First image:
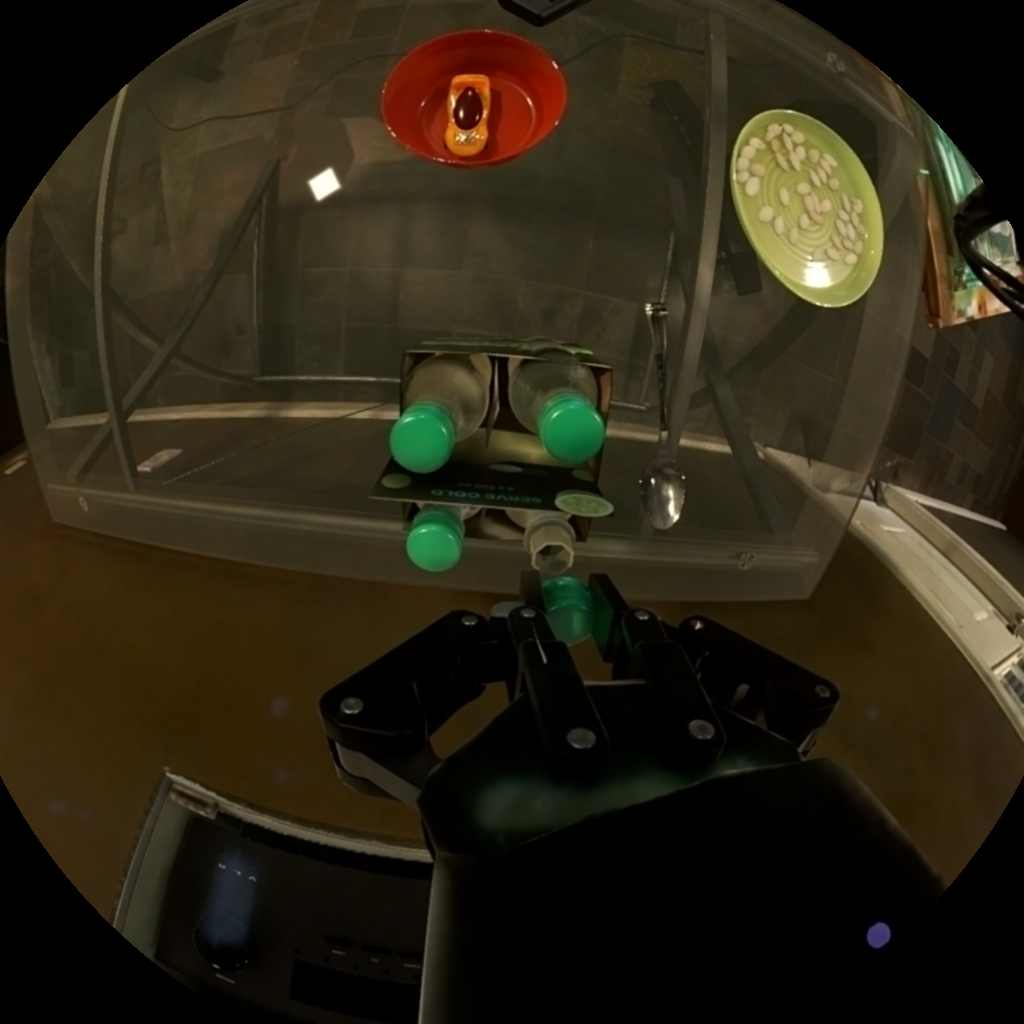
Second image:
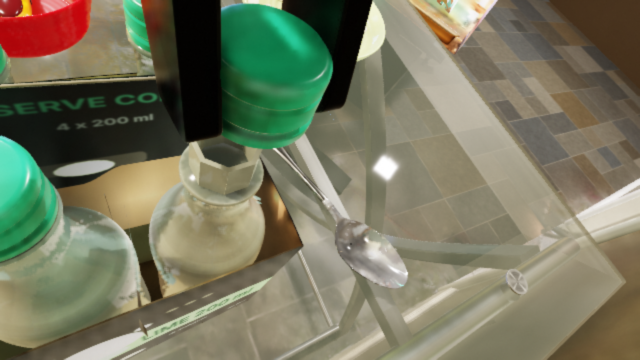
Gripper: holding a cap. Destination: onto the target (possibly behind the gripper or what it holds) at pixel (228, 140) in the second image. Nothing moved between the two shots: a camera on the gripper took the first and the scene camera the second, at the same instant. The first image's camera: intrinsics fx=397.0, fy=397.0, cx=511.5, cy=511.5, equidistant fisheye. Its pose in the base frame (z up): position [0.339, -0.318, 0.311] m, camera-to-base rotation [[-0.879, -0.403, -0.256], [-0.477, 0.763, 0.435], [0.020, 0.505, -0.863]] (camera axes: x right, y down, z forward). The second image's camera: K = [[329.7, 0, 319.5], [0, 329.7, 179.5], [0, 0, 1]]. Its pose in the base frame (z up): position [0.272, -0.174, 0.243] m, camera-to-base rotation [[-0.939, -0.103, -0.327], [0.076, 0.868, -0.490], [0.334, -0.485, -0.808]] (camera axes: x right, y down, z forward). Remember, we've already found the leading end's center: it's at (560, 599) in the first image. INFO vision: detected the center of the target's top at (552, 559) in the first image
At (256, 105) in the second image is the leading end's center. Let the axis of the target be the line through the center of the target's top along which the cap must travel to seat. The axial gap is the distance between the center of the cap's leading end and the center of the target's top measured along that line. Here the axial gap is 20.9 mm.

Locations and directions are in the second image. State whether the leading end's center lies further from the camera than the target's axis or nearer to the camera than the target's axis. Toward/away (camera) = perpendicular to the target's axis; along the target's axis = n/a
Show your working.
The second image: leading end at (256, 105), target at (228, 140)
The first image: leading end at (560, 599), target at (552, 559)
Let g be the gap along the axis, d the offset away from the second image's camera, and s the offset to the right in the second image
s ≈ 4.9 mm
In the second image it looks 9.2 mm out along the axis: 0.59 g + 0.81 d - 0.03 s = 9.2
In the first image it looks 17.6 mm out along the axis: 0.61 g - 0.54 d + 0.58 s = 17.6
Solving: g = 20.9 mm, d = -3.7 mm
Answer: nearer
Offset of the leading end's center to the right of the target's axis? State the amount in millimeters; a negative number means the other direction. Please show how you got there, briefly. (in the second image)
Leading end at (256, 105), target at (228, 140)
Gap along the axis ≈ 20.9 mm
Pushed straight on, it lands at (243, 155)
Its miss has a component of 18.1 px to the right
Scale that way ≈ 3.7 px/mm
Offset = 18.1 / 3.7 = 4.9 mm
Answer: 4.9
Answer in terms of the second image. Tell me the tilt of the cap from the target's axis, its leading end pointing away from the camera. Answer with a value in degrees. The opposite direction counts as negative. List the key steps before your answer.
If it were straight, the cap would be seen about 43° from end-on
It's seen about 44° from end-on
Its back end leans 44 - 43 = 1° further from the camera, so its leading end points nearer to the camera
Answer: -1
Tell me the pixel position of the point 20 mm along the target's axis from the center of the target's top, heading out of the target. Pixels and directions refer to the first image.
(557, 587)
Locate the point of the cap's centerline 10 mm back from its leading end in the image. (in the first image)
(563, 615)
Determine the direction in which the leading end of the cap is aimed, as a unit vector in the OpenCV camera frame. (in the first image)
[-0.01, -0.48, 0.88]
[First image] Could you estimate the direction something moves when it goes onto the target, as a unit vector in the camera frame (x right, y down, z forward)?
[-0.02, -0.50, 0.86]
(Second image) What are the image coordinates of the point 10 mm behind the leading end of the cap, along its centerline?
(264, 71)
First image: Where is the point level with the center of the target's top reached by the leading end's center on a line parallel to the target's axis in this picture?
(555, 569)
